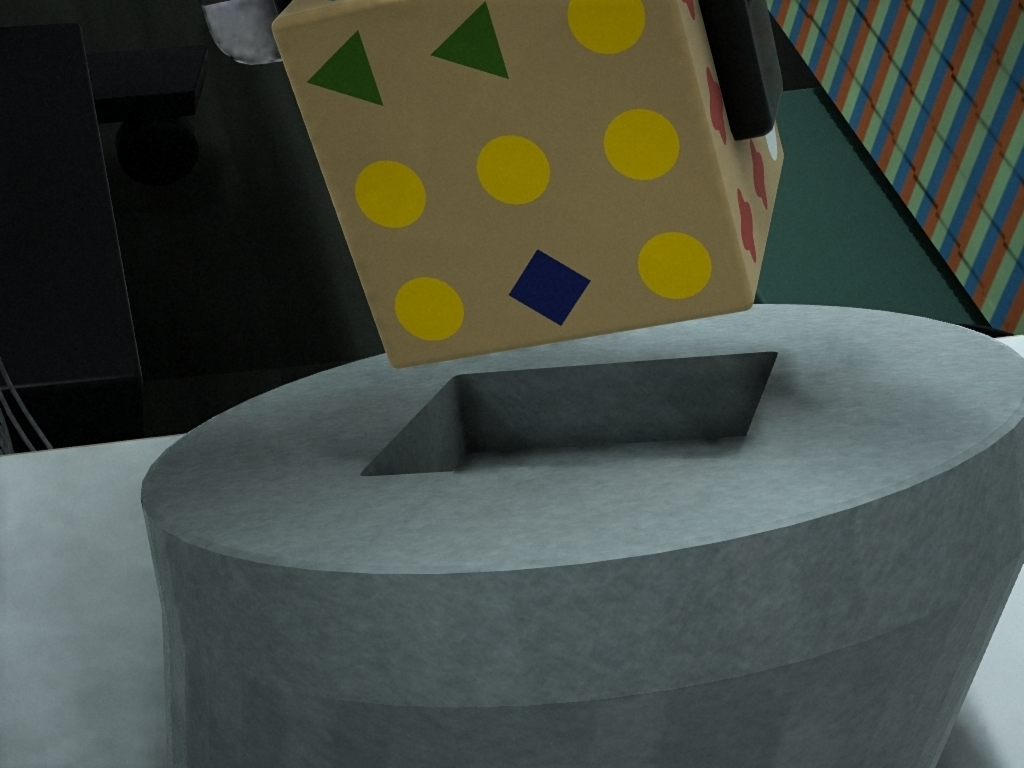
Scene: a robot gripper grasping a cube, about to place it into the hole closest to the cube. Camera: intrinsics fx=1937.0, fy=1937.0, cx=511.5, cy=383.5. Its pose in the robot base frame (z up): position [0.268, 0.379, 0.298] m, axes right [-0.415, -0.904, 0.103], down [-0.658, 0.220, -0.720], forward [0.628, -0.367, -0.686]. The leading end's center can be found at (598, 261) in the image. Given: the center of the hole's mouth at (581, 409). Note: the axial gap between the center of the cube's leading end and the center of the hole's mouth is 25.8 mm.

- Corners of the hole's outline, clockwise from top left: (454, 374), (779, 350), (739, 453), (356, 477)
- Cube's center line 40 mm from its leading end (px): (530, 31)
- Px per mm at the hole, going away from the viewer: 1.6
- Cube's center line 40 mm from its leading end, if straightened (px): (566, 14)
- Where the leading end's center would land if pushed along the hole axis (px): (617, 413)

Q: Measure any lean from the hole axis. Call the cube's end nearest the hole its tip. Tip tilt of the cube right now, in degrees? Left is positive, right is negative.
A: -9°

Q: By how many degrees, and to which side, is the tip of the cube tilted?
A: 9° to the right

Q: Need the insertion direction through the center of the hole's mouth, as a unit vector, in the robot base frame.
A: [-0.53, 0.00, -0.85]

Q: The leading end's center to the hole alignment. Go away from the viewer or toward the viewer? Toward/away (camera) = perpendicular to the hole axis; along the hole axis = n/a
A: Away

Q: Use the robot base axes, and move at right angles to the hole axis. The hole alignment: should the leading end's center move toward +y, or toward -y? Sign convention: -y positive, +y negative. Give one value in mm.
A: -3

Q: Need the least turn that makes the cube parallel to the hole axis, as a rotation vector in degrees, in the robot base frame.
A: [11, 7, -7]

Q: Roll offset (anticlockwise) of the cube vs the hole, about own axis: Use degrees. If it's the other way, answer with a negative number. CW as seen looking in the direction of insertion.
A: -1

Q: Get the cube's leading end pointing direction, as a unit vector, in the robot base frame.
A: [-0.41, -0.22, -0.88]

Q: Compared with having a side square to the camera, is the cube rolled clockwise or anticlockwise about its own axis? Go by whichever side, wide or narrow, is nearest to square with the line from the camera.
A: Clockwise

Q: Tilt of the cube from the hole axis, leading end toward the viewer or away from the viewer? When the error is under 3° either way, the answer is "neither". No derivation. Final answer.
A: Away
